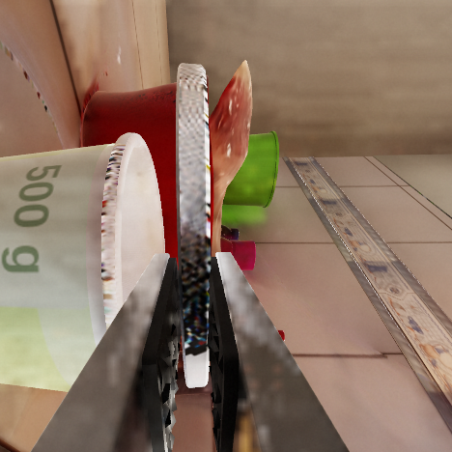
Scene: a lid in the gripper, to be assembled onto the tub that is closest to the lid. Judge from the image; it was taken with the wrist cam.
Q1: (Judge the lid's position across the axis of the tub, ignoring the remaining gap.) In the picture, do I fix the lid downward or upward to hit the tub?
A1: Fix it downward in the picture.
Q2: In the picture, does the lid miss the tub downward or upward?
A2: It misses upward in the picture.
